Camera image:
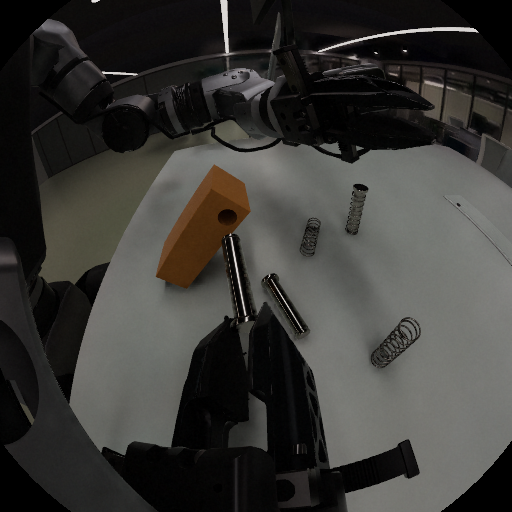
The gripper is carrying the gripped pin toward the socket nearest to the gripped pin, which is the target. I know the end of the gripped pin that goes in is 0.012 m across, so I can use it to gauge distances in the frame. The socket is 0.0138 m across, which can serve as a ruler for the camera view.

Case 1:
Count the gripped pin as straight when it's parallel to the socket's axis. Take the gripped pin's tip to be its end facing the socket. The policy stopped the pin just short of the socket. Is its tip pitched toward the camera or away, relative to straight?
Its tip is pitched toward the camera.
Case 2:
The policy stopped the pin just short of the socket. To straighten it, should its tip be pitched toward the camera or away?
Its tip should be pitched away from the camera.
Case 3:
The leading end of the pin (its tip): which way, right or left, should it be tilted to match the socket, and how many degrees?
Right, 5°
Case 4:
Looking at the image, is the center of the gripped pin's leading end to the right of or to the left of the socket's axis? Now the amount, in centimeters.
0.13 cm right
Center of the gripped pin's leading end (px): [230, 239]
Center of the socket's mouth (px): [227, 217]
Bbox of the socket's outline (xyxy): [217, 209, 237, 225]
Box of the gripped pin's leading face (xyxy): [221, 232, 239, 245]
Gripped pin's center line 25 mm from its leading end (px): [236, 272]
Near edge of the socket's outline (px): [226, 209]
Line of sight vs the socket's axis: 33 deg
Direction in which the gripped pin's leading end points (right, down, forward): [-0.21, -0.78, 0.59]
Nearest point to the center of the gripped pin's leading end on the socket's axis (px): [228, 237]
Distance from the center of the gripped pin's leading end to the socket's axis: 0.23 cm
